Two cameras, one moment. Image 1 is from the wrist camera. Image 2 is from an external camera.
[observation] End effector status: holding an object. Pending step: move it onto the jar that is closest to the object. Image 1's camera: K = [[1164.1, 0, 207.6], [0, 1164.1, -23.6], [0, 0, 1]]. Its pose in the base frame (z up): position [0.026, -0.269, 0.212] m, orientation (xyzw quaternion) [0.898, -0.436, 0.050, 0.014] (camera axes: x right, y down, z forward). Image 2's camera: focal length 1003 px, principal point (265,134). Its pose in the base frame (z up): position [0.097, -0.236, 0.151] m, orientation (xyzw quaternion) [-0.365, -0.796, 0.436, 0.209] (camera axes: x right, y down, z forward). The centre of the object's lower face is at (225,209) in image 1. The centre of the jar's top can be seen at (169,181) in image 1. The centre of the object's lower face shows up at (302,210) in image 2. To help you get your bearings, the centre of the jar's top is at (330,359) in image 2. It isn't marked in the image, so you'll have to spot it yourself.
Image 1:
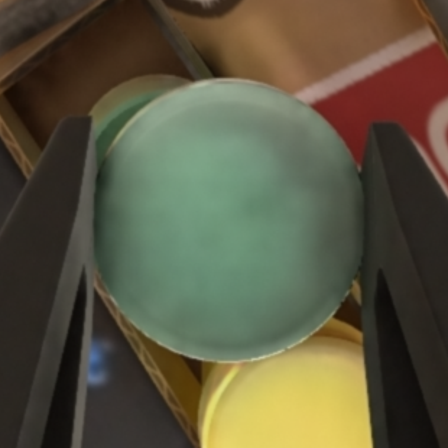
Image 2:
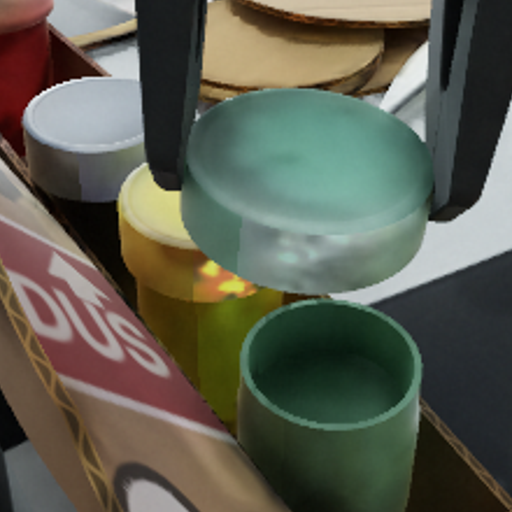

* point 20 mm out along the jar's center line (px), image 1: (180,207)
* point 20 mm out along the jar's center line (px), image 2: (338,246)
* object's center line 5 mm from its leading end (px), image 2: (306,178)
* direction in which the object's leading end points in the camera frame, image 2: [-0.09, 0.82, 0.56]
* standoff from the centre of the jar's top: 2.59 cm
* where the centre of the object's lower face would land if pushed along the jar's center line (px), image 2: (296,361)
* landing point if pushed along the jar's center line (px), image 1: (204,175)
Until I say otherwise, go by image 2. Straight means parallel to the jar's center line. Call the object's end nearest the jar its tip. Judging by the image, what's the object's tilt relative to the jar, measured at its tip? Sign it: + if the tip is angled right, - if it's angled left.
-4°
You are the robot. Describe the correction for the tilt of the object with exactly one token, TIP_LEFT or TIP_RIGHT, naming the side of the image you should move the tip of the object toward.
TIP_RIGHT
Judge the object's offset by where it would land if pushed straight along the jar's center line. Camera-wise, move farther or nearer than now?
Farther
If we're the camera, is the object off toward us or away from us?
toward us
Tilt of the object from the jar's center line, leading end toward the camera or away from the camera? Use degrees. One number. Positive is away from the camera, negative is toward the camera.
2
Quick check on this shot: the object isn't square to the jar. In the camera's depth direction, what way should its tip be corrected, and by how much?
Toward the camera, 2°
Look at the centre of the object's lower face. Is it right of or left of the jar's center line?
left
